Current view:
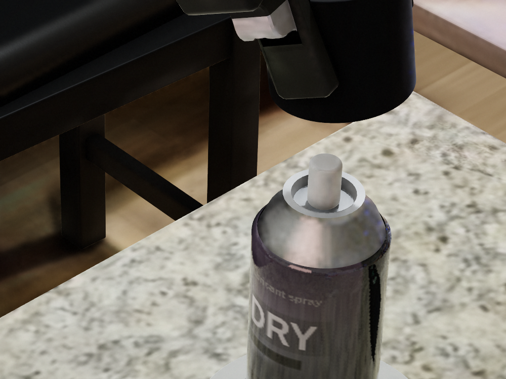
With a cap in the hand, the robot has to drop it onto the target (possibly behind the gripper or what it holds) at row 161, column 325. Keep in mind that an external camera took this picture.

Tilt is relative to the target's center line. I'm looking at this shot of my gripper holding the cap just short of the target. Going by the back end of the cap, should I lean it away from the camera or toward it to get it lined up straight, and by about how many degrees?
Toward the camera, 2°
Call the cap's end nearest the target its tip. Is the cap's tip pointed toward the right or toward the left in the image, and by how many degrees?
Toward the right, 7°
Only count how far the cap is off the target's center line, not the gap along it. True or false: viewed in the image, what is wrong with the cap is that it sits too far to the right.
True
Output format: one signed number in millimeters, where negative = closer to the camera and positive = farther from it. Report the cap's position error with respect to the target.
2.9
